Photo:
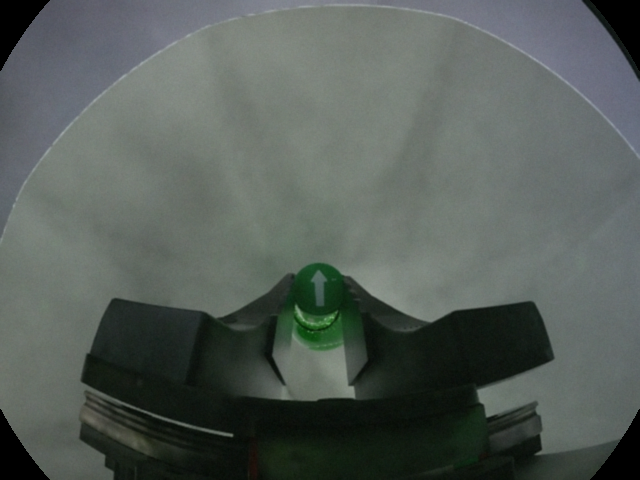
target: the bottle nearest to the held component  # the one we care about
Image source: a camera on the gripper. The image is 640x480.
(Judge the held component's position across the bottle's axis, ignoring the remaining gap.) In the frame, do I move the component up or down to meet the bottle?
down
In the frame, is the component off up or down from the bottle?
up
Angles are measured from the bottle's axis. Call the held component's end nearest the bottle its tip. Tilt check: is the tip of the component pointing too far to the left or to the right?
left
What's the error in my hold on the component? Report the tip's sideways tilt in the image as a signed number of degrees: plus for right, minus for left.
-6°
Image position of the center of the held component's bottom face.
(318, 292)
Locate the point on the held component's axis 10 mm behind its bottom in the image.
(319, 289)
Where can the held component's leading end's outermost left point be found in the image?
(293, 292)
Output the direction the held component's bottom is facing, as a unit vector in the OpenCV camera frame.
[-0.03, 0.38, 0.92]
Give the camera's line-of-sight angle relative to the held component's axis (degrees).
11 degrees
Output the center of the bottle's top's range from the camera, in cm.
14.7 cm
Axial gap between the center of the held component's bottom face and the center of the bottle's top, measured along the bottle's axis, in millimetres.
Hard to tell when looking along the axis: probably 0 to 5 mm. A side view would help.
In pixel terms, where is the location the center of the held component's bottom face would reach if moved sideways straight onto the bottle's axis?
(313, 304)
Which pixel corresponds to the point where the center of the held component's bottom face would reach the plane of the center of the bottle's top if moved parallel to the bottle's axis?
(319, 293)
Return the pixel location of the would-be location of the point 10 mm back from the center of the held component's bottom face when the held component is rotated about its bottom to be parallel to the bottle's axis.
(317, 289)
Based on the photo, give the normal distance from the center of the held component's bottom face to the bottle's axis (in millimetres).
7.4 mm
